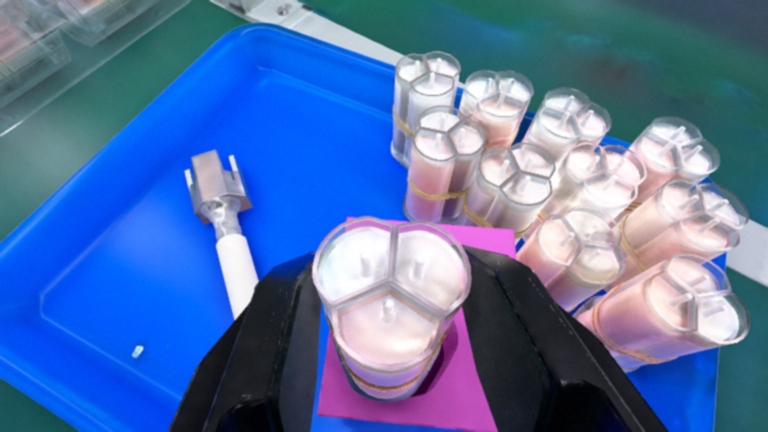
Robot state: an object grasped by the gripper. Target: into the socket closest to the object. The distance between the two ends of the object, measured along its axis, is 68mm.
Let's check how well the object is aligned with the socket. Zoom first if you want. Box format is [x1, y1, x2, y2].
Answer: [290, 212, 510, 432]
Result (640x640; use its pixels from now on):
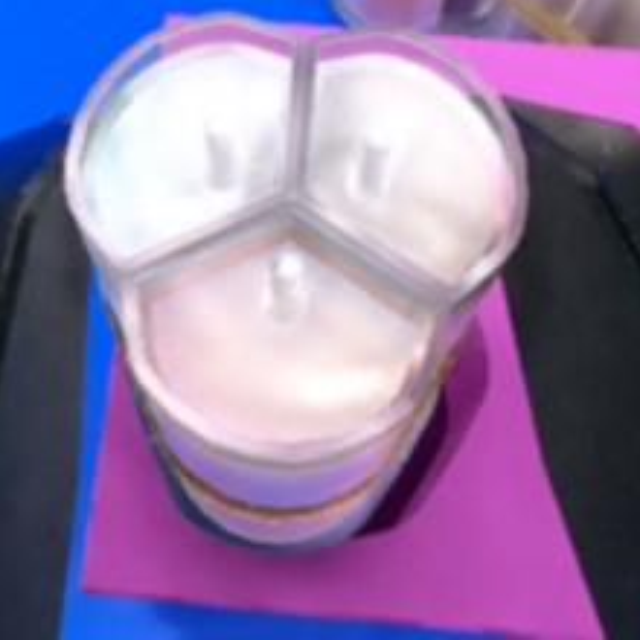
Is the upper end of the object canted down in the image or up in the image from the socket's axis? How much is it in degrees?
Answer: up, 1 degree
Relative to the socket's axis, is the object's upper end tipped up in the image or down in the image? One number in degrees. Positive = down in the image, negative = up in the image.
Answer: -1
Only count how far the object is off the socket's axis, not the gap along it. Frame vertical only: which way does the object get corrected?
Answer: Toward the top
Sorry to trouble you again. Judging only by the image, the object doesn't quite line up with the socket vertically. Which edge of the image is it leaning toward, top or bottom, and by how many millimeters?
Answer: Bottom, 1.9 mm
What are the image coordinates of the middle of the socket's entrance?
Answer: (332, 365)
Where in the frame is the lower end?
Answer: (280, 379)
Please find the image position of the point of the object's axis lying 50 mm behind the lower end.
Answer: (289, 255)
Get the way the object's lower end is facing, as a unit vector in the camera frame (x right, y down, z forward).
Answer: [-0.01, 0.50, 0.87]
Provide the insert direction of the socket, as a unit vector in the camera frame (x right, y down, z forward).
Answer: [0.00, 0.48, 0.88]
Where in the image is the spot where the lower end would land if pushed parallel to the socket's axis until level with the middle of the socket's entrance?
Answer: (280, 381)
